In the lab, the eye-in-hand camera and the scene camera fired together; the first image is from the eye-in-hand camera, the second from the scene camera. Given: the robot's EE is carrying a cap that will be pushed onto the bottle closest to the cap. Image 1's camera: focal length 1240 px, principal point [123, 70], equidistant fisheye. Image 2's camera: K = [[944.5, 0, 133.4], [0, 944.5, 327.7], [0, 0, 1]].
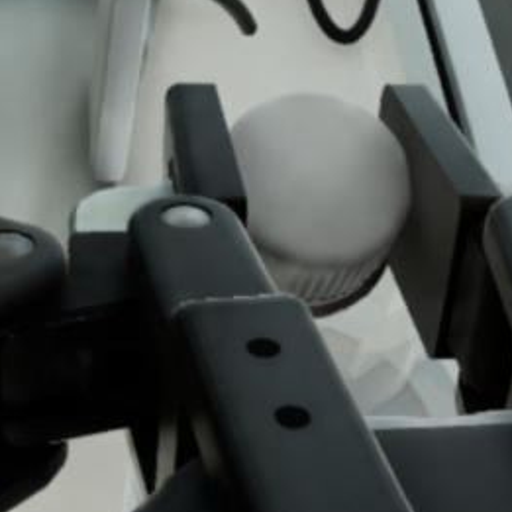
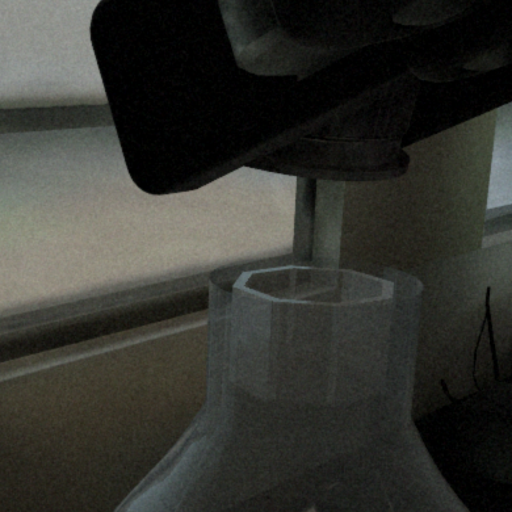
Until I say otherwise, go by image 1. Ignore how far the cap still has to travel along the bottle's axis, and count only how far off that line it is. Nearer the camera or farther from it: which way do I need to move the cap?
Farther from it.

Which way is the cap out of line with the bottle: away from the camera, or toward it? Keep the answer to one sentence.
It is out of line toward the camera.

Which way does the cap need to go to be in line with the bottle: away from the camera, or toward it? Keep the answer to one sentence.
It needs to go away from the camera.

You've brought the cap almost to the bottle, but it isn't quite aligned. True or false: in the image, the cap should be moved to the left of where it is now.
False

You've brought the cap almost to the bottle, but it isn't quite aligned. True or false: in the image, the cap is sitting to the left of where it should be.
True

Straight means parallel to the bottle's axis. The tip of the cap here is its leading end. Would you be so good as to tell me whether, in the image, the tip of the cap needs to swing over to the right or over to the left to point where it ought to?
It needs to swing 4° over to the right.

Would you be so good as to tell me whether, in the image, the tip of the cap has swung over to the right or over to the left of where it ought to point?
It has swung 4° over to the left.

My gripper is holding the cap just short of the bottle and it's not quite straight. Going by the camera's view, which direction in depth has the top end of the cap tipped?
Toward the camera

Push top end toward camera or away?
away

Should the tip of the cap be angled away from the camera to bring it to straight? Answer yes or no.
no
